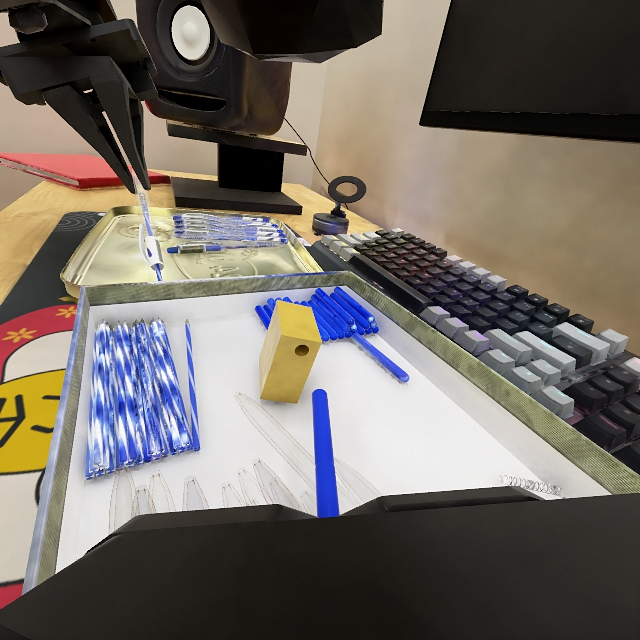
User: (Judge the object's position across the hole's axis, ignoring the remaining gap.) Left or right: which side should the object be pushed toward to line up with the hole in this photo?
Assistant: left

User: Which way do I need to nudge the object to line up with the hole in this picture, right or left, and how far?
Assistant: Left, 3 mm

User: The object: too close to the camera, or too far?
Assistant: Too close

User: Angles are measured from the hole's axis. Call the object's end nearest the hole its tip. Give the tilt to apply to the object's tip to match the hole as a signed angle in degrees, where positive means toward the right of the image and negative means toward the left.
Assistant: -7°

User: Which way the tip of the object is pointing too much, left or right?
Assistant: It points too much to the right.
